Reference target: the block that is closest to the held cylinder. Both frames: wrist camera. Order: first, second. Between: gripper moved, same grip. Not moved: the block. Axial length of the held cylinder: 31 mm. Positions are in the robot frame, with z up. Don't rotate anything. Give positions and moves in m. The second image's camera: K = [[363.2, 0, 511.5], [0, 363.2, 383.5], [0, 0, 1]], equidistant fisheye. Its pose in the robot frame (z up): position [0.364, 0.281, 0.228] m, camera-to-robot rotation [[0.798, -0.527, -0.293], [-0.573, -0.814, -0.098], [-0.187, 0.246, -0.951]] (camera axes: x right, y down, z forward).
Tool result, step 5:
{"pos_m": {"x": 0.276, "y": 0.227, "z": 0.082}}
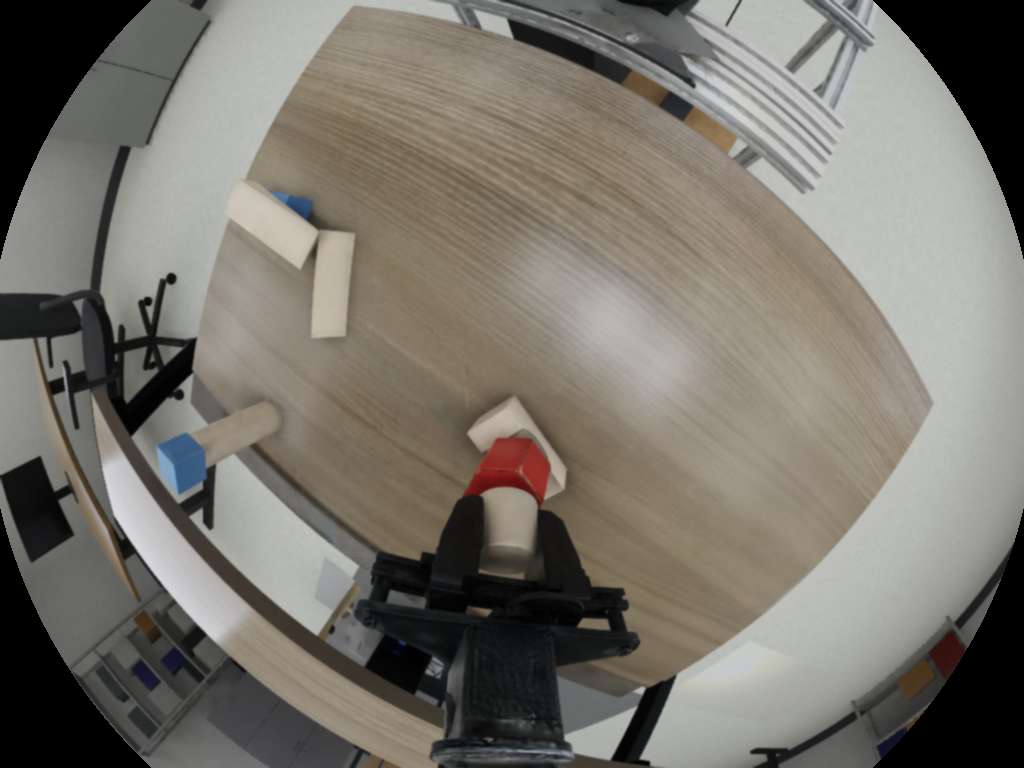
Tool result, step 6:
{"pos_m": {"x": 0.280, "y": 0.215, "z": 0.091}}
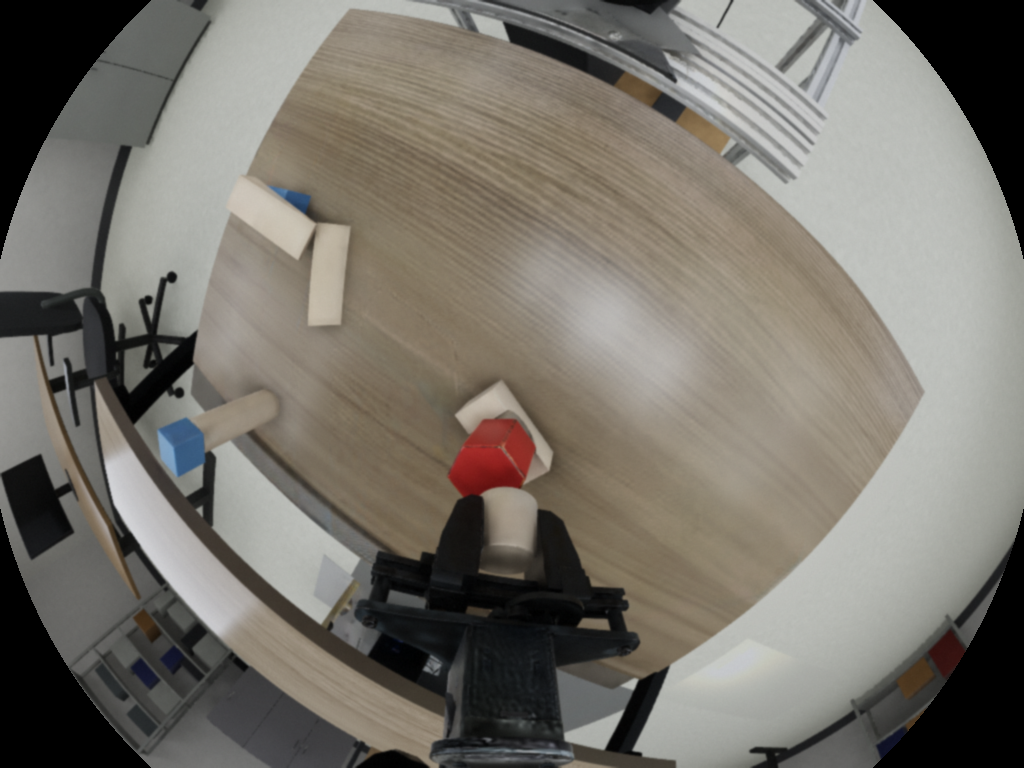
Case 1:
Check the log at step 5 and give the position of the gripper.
{"x": 0.276, "y": 0.227, "z": 0.082}
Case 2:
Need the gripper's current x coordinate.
0.280
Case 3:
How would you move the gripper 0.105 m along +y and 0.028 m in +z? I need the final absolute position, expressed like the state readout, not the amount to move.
{"x": 0.280, "y": 0.320, "z": 0.119}
